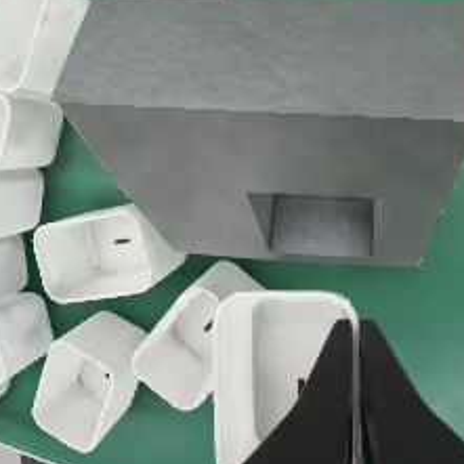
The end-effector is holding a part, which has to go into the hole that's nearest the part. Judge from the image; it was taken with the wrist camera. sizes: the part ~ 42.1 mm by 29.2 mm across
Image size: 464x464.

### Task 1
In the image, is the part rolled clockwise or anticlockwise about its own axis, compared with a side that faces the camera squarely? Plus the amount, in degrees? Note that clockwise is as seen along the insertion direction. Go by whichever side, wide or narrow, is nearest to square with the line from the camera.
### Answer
anticlockwise, 5.0°

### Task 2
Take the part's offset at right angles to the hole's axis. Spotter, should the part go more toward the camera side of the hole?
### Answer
No

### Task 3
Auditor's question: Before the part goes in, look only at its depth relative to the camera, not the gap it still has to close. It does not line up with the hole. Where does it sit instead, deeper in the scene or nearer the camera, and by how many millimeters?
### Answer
Nearer the camera, 6.8 mm

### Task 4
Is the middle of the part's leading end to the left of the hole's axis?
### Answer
yes

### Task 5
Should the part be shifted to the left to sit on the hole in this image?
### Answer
No

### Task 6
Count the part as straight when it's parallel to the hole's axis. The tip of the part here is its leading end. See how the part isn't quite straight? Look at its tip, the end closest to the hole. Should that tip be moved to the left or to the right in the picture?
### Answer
Right

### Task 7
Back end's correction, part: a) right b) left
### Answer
b

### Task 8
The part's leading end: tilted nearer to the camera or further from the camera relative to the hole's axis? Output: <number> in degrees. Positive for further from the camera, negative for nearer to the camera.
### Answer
-13.6

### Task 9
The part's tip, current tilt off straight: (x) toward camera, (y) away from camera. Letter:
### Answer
x
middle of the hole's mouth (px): [317, 229]
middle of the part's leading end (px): [293, 290]
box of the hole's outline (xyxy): [246, 191, 383, 257]
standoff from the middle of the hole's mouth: 18.3 mm
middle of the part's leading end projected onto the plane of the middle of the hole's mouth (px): [299, 218]
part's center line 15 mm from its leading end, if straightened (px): [288, 353]
